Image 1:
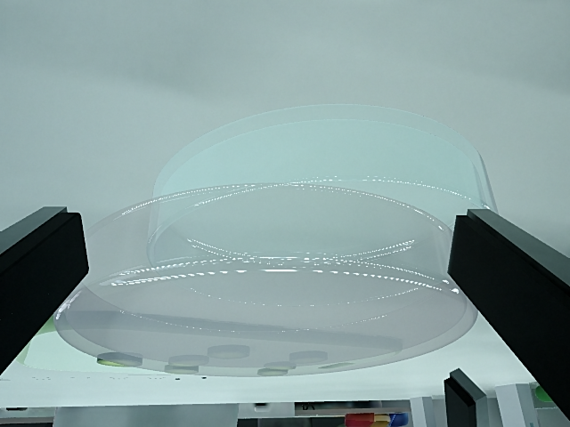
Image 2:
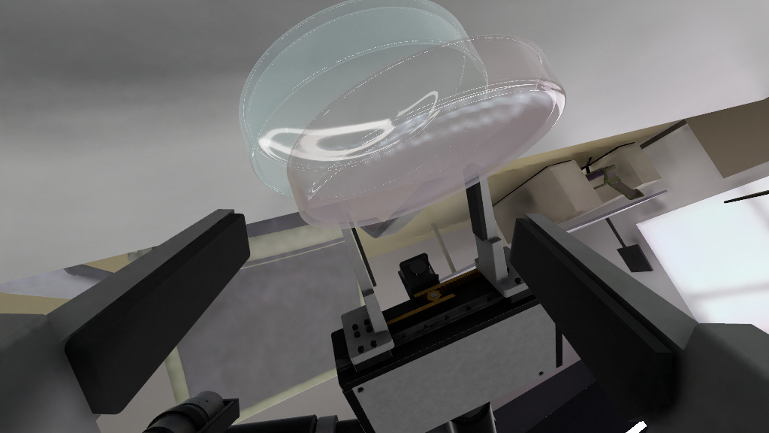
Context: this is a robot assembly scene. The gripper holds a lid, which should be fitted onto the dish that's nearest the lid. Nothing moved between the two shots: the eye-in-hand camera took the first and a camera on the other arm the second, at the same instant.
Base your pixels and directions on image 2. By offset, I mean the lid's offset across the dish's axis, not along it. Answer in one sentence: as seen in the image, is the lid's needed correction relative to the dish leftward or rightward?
Its needed correction is leftward.

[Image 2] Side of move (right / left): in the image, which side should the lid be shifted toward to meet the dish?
Left

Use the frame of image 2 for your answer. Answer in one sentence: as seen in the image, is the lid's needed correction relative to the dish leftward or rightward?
Its needed correction is leftward.

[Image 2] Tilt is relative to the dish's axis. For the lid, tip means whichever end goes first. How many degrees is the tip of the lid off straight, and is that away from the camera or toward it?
3°, toward the camera
